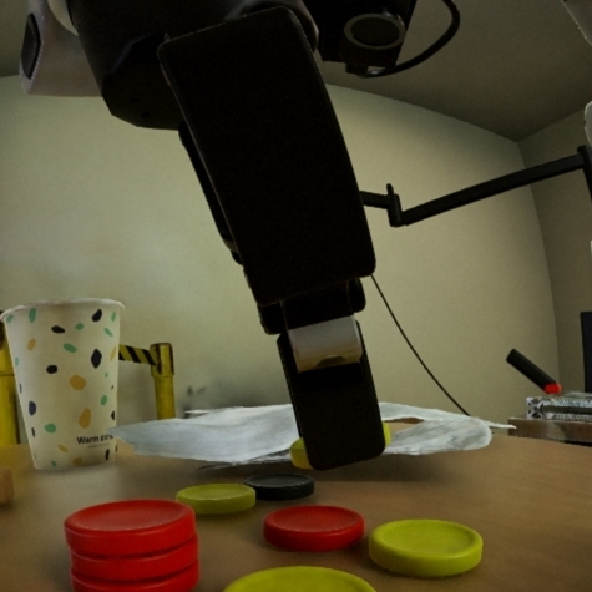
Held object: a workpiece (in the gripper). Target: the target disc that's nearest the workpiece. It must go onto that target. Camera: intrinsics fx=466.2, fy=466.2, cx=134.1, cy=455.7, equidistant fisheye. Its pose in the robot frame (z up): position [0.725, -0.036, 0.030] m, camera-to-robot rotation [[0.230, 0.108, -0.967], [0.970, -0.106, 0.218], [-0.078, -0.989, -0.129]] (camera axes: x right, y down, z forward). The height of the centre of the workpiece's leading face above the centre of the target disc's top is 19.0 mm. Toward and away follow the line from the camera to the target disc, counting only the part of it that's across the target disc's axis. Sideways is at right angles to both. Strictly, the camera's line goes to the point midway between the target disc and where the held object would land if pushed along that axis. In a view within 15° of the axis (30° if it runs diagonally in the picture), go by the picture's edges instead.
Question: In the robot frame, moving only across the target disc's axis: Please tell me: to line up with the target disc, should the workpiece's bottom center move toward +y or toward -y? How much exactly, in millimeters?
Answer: 11 mm -y
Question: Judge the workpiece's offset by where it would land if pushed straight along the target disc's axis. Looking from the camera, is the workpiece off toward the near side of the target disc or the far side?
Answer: Far side
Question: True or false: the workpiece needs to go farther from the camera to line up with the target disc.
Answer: False
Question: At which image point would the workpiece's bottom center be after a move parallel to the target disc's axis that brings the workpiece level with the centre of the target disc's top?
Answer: [341, 512]
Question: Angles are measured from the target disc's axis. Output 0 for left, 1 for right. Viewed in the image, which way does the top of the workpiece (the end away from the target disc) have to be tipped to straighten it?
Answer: 1
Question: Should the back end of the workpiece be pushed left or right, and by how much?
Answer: Right, 12°
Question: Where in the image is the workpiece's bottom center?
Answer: [341, 452]
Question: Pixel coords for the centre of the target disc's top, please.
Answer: [313, 517]
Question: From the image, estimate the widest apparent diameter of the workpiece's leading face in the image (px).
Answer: 101
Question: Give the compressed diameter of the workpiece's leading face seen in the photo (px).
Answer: 25
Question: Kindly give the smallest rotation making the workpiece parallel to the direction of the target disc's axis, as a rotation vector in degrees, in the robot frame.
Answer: [-13, 3, 0]
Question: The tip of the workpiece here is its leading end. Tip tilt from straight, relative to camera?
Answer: 6° away from the camera.
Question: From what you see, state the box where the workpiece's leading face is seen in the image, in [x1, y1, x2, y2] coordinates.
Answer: [292, 436, 391, 470]
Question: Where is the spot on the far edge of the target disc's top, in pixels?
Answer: [315, 504]
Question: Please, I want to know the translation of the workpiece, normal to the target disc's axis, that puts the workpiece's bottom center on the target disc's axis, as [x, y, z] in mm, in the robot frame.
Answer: [-0.7, -10.6, 0.0]
